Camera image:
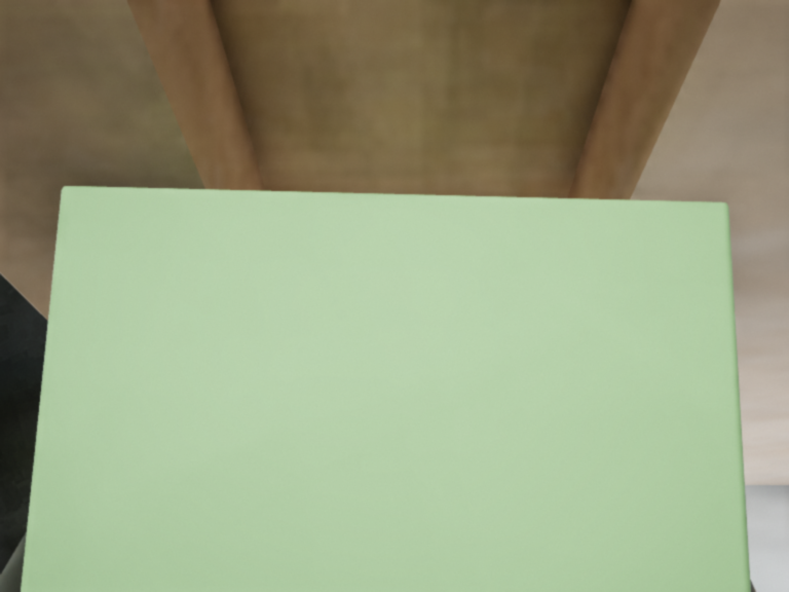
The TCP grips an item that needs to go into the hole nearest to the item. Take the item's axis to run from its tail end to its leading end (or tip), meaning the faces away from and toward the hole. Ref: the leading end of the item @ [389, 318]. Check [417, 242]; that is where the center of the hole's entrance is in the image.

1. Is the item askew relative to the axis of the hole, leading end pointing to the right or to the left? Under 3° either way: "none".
none
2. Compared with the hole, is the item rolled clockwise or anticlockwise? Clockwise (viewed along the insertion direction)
clockwise
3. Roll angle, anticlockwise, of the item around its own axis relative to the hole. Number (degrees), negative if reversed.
-2
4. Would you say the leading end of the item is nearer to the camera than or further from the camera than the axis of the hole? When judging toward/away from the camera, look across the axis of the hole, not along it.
nearer
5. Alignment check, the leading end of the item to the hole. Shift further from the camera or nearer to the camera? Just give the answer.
further
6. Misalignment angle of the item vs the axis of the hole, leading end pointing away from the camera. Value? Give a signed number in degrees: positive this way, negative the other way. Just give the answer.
-10
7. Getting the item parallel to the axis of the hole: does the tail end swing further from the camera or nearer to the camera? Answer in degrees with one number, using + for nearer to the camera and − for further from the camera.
10
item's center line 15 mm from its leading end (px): [385, 509]
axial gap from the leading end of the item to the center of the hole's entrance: 8 mm
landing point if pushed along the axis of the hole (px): [391, 229]
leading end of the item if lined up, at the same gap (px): [417, 329]
